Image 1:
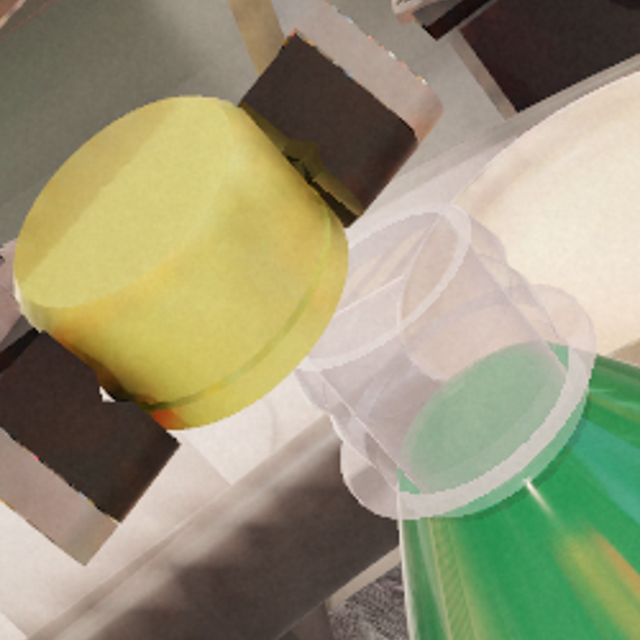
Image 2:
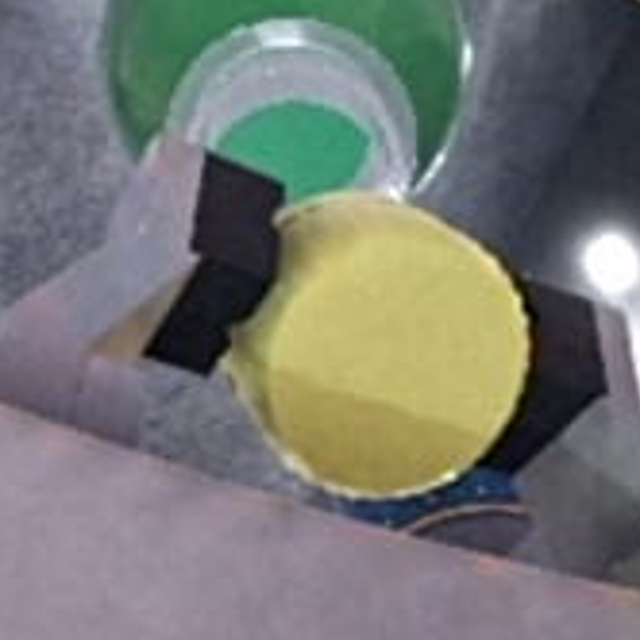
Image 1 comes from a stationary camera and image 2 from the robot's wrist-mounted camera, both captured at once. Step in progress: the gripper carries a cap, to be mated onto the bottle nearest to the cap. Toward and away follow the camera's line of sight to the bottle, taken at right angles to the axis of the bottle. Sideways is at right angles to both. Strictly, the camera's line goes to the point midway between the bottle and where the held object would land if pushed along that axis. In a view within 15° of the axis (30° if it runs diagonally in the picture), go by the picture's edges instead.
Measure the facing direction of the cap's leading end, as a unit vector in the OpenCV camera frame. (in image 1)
[0.50, 0.65, 0.58]

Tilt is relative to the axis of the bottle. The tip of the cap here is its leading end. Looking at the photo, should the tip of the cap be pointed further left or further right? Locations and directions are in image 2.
It should be pointed further right.

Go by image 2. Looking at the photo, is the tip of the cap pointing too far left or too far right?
It's pointing too far left.

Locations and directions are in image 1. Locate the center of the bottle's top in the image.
(373, 283)

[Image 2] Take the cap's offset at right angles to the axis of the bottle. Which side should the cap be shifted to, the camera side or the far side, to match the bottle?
The camera side, 14.8 mm.

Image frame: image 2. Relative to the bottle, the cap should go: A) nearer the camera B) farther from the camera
A

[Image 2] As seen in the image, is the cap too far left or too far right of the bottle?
Too far right

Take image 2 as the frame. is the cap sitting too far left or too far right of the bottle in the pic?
too far right

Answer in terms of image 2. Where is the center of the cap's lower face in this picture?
(348, 322)

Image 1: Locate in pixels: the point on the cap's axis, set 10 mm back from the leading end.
(174, 251)

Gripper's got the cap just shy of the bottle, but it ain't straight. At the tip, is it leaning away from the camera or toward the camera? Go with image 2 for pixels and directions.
Away

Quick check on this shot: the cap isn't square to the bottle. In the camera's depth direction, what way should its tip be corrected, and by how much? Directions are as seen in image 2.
Toward the camera, 9°

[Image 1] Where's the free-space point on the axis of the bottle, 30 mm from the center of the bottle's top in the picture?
(201, 71)

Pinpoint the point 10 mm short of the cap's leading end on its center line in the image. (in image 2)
(373, 345)

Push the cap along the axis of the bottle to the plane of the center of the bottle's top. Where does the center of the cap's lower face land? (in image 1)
(260, 343)

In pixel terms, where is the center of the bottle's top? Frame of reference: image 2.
(294, 190)

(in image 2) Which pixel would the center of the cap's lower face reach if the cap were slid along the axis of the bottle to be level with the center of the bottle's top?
(345, 300)

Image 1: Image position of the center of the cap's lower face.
(226, 305)

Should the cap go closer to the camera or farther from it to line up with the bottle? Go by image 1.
Closer

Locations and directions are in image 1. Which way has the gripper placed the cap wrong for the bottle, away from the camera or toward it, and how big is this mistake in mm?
Away from the camera, 7.1 mm.
